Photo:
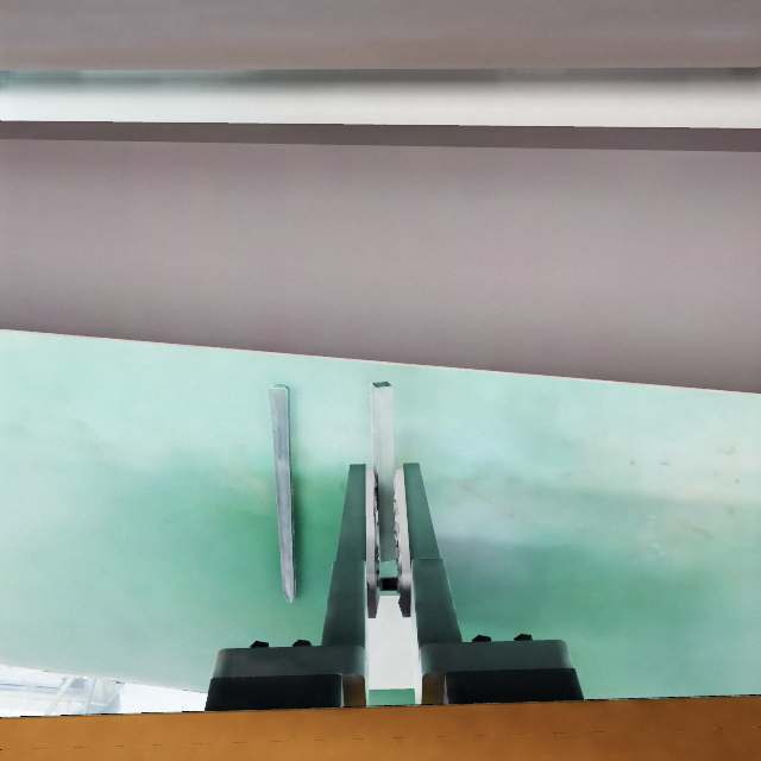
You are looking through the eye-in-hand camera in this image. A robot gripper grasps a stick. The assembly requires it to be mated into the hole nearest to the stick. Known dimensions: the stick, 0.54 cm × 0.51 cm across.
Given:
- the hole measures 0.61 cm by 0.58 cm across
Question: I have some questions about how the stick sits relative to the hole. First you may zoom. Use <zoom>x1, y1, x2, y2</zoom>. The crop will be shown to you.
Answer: <zoom>290, 400, 490, 600</zoom>
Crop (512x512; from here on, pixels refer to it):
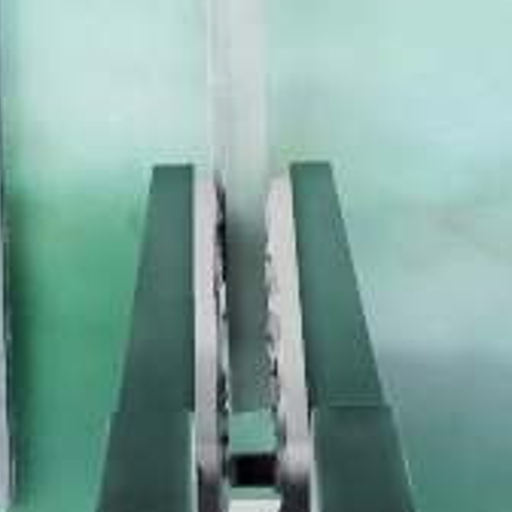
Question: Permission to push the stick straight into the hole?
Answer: Not yet. Swing the stick's tail end 2.8° further from the camera, pivoting on its leading end. Twist it 17.8° clockwise, as seen from its tail end. Move the stick 2 mm to the right. Then guide it straight in.
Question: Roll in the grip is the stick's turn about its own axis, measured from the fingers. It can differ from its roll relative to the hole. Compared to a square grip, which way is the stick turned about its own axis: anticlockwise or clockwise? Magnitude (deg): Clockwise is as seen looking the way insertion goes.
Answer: Unclear from this view: probably between 0.0° and 29.0° anticlockwise. A closer look or another angle would help.
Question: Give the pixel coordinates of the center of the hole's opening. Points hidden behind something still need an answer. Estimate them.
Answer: [260, 469]
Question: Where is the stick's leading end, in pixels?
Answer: [244, 400]
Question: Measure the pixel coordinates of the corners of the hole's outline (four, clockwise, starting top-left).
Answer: [235, 456], [285, 455], [286, 483], [235, 484]
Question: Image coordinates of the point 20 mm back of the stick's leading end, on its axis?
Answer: [241, 239]
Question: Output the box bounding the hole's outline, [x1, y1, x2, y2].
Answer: [235, 455, 286, 484]
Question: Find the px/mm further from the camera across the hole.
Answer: 4.7
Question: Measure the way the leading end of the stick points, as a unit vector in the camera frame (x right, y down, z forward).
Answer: [0.02, 0.95, 0.30]
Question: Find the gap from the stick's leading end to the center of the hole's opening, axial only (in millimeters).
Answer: 9
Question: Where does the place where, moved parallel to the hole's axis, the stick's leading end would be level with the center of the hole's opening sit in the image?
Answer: [246, 471]
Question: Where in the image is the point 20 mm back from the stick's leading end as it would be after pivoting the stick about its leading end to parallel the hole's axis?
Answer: [240, 235]
